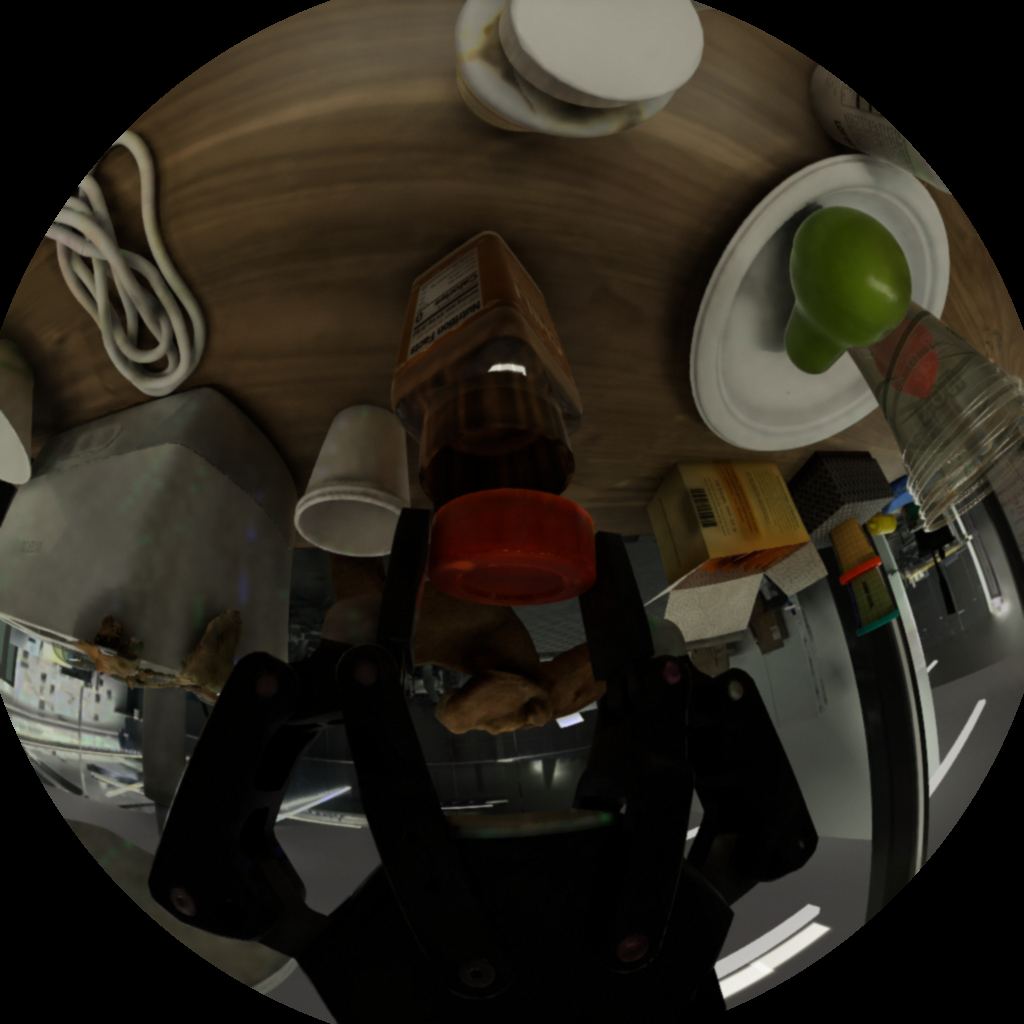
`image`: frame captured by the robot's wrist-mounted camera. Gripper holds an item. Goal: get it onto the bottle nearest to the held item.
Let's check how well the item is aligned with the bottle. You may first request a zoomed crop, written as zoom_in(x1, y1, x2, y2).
zoom_in(320, 320, 610, 610)
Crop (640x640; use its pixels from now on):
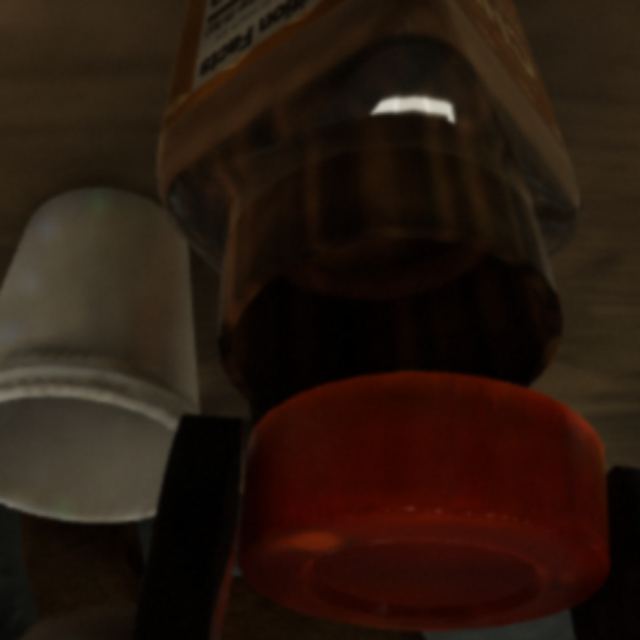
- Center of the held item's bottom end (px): (425, 468)
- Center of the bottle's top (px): (392, 349)
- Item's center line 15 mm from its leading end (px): (423, 583)
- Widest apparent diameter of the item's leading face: 356 px
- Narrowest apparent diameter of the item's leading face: 163 px
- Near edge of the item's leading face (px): (415, 369)
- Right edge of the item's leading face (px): (604, 466)
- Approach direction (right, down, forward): [-0.11, -0.85, 0.51]
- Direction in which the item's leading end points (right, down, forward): [0.02, -0.87, 0.49]
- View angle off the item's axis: 64°
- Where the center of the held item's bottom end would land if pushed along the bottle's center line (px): (421, 435)

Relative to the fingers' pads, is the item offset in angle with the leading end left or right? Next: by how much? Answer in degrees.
0°

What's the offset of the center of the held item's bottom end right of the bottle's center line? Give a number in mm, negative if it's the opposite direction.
2.2

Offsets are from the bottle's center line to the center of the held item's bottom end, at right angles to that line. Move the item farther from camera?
No

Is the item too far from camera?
Yes
